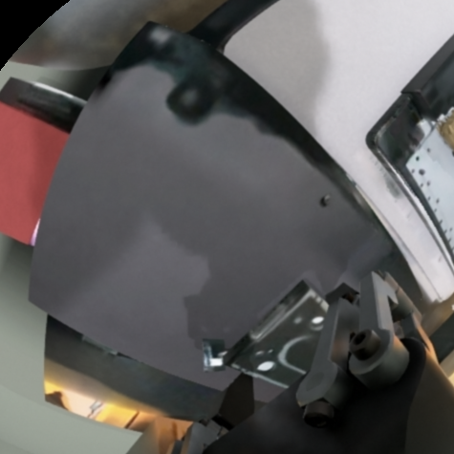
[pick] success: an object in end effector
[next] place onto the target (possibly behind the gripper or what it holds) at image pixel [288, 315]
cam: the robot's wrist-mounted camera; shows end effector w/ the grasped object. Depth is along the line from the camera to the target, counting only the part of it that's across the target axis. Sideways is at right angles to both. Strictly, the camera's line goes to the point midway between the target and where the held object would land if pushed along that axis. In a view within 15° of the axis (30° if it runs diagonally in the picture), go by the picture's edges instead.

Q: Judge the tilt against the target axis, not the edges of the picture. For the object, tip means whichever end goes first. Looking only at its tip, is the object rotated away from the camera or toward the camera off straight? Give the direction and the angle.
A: Away from the camera, 5°

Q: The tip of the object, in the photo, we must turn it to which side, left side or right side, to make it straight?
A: right

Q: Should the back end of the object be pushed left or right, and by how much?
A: Left, 2°

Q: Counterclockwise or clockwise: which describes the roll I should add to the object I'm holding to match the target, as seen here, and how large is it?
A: Counterclockwise, 2°.

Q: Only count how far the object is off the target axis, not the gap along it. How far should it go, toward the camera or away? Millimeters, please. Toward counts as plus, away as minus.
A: +31.5 mm

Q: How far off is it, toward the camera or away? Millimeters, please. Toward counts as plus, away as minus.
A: -31.5 mm

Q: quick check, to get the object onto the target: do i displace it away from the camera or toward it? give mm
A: toward the camera, 31.5 mm
